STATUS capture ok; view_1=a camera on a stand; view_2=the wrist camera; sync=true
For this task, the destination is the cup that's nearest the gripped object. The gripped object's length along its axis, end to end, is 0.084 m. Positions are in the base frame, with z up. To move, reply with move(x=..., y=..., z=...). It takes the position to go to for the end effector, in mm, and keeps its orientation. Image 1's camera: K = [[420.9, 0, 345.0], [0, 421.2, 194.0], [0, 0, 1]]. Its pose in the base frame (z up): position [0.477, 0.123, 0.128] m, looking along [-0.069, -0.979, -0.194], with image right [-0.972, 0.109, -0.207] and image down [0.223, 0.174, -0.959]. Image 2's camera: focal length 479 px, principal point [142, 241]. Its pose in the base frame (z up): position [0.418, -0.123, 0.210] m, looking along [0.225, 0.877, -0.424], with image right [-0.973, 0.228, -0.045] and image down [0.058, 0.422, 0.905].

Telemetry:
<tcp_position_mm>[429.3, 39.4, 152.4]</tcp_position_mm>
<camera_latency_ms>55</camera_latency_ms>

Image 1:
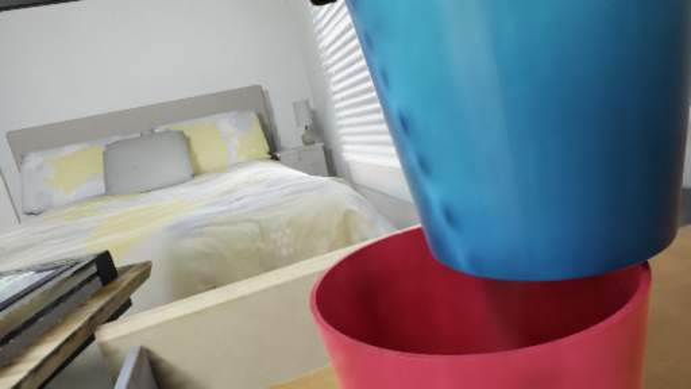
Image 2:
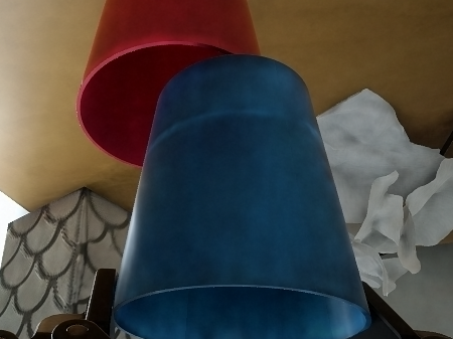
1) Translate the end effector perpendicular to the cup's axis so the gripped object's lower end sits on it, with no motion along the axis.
move(x=452.2, y=42.7, z=152.4)
